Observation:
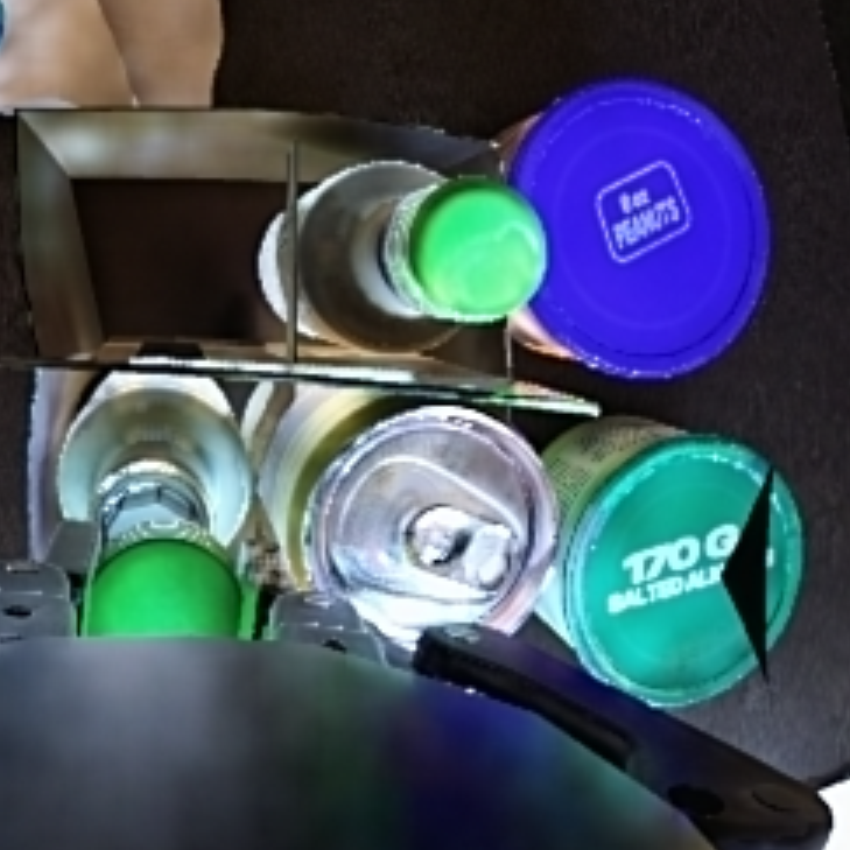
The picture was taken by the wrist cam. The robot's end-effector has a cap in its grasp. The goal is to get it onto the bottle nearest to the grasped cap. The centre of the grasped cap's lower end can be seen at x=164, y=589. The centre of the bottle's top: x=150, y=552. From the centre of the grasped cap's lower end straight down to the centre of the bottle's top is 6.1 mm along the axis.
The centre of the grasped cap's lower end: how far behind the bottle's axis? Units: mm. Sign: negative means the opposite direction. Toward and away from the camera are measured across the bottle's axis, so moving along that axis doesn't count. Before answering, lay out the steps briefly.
Leading end at x=164, y=589, bottle at x=150, y=552
Gap along the axis ≈ 6.1 mm
Pushed straight on, it lands at x=164, y=579
Its miss has a component of 27.0 px away from the viewer
Scale that way ≈ 5.38 px/mm
Offset = 27.0 / 5.38 = 5.0 mm
Final answer: 5.0
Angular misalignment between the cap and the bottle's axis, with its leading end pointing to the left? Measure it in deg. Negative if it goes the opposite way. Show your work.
Leading end at x=164, y=589
10 mm back along its center line: x=164, y=604
If it were straight, that would be at x=163, y=607
The difference has a component of 0.2 px to the right
At about 6.09 px/mm, that's 0.2 / 6.09 = 0.0 mm
Its tail end leans asin(0.0 / 10) = 0° that way
Final answer: 0
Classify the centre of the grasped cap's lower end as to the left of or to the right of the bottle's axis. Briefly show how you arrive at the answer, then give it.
Leading end at x=164, y=589, bottle at x=150, y=552
Gap along the axis ≈ 6.1 mm
Pushed straight on, it lands at x=164, y=579
Its miss has a component of 15.3 px to the right
Scale that way ≈ 5.59 px/mm
Offset = 15.3 / 5.59 = 2.7 mm
Final answer: right
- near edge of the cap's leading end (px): x=167, y=516
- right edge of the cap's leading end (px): x=237, y=592
